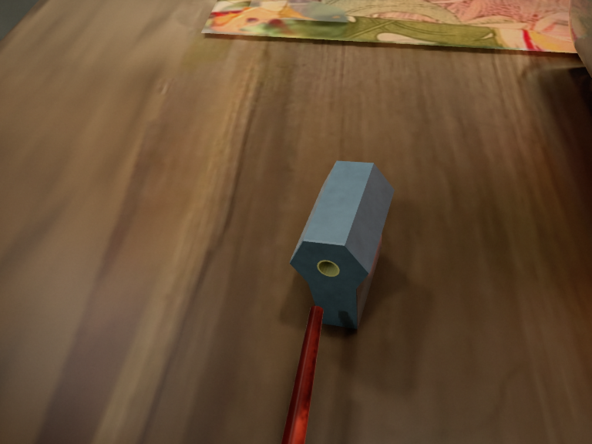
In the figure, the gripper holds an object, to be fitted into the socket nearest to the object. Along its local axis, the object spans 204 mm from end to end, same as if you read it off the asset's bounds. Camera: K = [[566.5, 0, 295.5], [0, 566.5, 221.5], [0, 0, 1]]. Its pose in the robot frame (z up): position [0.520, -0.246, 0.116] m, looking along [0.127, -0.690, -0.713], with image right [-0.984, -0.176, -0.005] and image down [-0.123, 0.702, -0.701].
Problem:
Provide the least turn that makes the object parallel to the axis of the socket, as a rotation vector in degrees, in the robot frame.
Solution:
[2, 0, -7]
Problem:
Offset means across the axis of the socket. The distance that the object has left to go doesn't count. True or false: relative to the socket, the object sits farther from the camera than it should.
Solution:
True
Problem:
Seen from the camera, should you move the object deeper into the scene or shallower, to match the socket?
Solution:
Shallower
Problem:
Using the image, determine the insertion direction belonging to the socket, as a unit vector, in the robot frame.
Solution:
[-0.13, -0.99, 0.00]
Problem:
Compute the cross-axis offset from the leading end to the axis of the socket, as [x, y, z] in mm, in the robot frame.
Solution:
[0.1, 0.0, 3.7]
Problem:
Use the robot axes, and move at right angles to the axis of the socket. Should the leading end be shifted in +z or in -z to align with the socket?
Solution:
+z
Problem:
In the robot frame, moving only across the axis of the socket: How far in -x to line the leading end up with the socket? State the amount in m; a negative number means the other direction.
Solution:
0.000
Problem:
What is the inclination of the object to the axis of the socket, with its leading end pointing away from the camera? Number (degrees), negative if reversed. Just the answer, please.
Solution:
-0.7
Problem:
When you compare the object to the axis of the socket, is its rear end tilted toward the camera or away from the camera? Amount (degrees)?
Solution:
0.7 deg away
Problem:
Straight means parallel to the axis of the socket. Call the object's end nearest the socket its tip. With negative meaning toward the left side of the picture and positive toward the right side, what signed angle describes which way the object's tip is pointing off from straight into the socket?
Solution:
-7.6°
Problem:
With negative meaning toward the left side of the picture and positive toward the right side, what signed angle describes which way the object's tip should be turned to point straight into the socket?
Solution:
+7.6°
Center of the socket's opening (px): [328, 268]
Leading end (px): [317, 307]
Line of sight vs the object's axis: 56.4 deg
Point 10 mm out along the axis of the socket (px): [317, 298]
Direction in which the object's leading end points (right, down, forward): [0.18, -0.73, 0.66]
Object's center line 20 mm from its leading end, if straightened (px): [292, 375]
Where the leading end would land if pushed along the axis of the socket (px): [328, 277]
